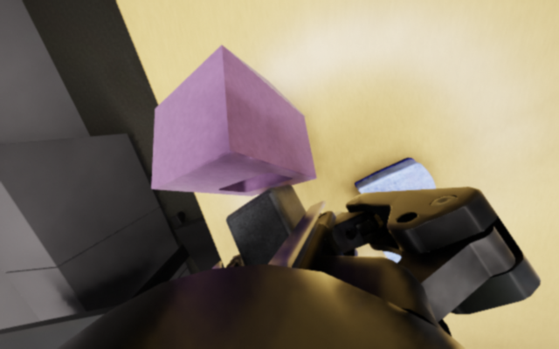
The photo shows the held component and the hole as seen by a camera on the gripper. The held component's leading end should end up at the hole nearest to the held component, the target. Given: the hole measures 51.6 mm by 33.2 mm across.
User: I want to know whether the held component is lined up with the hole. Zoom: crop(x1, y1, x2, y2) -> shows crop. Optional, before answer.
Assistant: crop(200, 150, 340, 290)
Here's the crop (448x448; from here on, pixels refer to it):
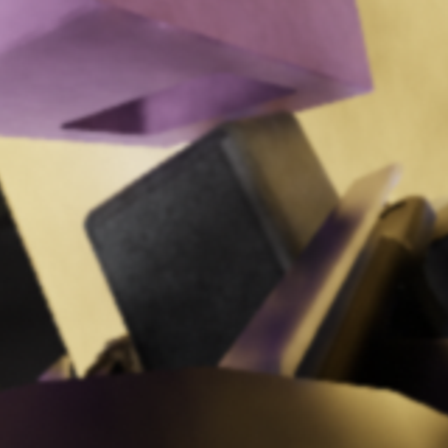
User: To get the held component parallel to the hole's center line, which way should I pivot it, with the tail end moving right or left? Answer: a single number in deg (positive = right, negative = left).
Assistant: -19
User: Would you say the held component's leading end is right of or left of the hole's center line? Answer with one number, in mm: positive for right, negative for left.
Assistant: 0
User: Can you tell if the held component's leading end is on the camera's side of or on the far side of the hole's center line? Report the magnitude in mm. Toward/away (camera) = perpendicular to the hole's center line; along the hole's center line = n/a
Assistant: Hard to tell from this view: somewhere between 8 mm to the camera's side and 5 mm to the far side. I'd look again from closer, or from another side.
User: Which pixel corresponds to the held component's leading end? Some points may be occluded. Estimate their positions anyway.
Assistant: (184, 158)
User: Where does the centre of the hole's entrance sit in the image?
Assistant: (177, 109)
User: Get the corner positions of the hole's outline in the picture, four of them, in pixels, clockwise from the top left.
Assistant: (52, 127), (219, 69), (303, 91), (149, 136)
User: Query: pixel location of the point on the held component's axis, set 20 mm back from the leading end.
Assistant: (222, 236)
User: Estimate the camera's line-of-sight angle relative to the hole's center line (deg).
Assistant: 77
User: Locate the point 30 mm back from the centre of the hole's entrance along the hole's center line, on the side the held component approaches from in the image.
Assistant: (191, 236)
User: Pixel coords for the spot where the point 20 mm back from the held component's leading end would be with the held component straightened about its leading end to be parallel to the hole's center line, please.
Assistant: (194, 245)
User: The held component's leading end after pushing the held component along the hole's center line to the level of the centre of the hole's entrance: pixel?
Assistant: (179, 108)
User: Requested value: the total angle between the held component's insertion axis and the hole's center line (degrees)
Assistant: 19
